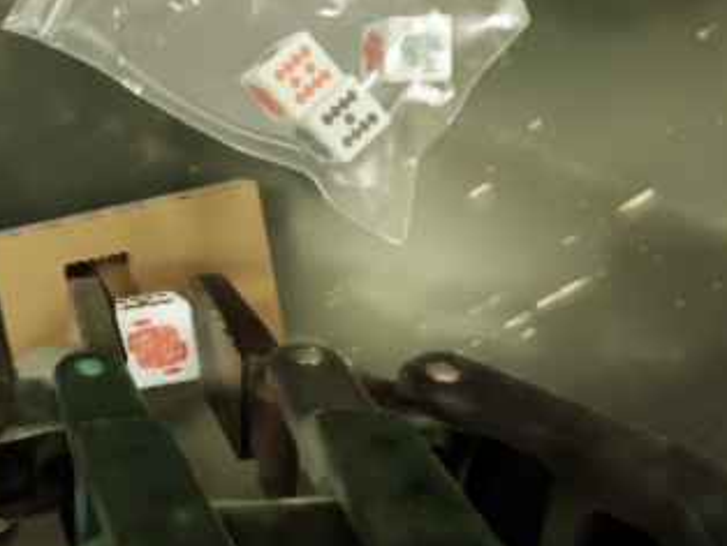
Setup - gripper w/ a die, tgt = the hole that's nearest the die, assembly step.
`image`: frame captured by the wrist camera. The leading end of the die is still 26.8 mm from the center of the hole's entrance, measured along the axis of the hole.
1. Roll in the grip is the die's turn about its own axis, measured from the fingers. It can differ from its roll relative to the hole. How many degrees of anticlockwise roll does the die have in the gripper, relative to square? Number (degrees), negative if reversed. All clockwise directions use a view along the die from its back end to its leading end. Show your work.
Across its leading end, its midline runs from x=107, y=337 to x=179, y=324
Square in the fingers, that would run from x=107, y=332 to x=179, y=330
So it's rolled about 8° anticlockwise
=> +8

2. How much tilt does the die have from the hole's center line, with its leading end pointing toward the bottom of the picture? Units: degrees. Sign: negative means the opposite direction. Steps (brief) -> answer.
Leading end at x=143, y=331
10 mm back along its center line: x=152, y=340
If it were straight, that would be at x=152, y=342
The difference has a component of 1.1 px toward the top of the picture
At about 4.78 px/mm, that's 1.1 / 4.78 = 0.2 mm
Its back end leans asin(0.2 / 10) = 1° that way, so its leading end points toward the bottom of the picture
=> +1

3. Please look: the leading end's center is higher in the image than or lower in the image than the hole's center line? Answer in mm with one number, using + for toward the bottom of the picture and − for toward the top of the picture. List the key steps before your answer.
Leading end at x=143, y=331, hole at x=104, y=291
Gap along the axis ≈ 26.8 mm
Pushed straight in, it lands at x=122, y=307
Its miss has a component of 15.6 px toward the bottom of the picture
Scale that way ≈ 3.95 px/mm
Offset = 15.6 / 3.95 = 3.9 mm
=> +3.9
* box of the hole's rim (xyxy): [63, 250, 145, 332]
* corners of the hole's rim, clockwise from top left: x=63, y=265, x=131, y=250, x=145, y=318, x=77, y=332
